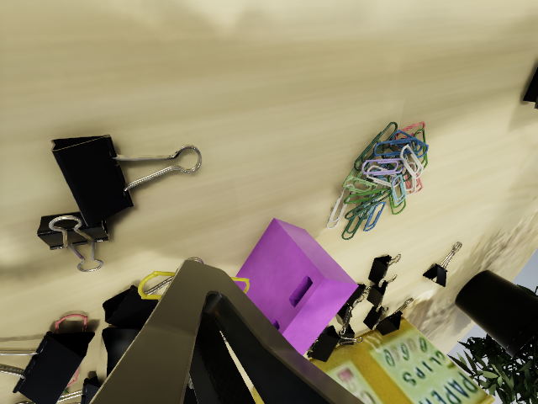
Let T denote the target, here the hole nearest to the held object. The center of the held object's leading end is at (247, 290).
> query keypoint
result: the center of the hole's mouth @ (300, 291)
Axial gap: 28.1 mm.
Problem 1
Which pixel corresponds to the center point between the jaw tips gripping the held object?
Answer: (190, 286)
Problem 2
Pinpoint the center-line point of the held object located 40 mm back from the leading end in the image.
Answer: (142, 286)
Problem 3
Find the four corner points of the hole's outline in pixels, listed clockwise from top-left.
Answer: (306, 273), (313, 282), (294, 308), (288, 299)
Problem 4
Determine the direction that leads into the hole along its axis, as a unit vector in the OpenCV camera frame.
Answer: [0.73, 0.31, 0.60]
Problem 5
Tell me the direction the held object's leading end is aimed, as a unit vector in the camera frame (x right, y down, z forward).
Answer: [0.67, 0.27, 0.69]
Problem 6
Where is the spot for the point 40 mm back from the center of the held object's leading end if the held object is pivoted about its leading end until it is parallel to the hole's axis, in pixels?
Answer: (140, 276)
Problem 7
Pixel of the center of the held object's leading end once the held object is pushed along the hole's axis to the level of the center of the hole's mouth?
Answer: (296, 297)
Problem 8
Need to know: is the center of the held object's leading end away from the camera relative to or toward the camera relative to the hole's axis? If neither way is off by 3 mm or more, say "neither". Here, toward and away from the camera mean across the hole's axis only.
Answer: neither
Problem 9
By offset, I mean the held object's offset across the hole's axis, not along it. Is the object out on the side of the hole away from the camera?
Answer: Yes
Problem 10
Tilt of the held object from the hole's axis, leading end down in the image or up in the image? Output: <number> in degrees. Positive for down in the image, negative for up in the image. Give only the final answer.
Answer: -3.5
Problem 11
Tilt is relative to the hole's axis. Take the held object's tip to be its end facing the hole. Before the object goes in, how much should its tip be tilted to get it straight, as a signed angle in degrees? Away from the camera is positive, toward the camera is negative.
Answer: -5.8°
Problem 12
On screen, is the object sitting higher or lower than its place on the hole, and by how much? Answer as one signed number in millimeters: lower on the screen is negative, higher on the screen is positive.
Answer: -3 mm
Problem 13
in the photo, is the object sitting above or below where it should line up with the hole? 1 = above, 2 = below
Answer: 2
